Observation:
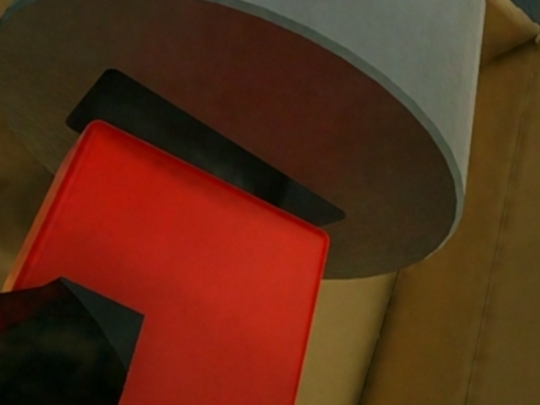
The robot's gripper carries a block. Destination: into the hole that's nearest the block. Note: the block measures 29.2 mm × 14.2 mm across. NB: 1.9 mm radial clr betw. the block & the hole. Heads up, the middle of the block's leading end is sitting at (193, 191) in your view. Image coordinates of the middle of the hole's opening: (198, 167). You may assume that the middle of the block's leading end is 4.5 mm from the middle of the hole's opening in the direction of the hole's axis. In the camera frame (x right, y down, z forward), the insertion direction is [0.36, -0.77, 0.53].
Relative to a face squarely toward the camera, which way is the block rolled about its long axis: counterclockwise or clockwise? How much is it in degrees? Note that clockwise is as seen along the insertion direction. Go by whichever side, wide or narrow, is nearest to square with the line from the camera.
17° clockwise

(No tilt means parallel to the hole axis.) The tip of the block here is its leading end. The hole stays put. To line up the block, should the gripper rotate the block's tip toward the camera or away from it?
Rotate the tip 4° away from the camera.

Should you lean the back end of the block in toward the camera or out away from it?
toward

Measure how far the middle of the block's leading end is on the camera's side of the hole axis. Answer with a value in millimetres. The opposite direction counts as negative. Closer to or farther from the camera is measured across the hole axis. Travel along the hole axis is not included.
2.7

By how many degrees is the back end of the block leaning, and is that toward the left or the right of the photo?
2°, toward the right.

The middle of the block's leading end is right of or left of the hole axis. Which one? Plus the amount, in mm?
0.4 mm right

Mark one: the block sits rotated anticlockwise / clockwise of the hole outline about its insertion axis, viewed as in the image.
anticlockwise

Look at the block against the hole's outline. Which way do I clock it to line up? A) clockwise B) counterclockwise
A
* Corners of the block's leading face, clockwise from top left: (94, 112), (335, 232), (270, 252), (65, 154)
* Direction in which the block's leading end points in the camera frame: [0.33, -0.81, 0.48]
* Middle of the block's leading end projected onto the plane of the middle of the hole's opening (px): (206, 158)
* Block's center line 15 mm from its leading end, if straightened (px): (144, 316)
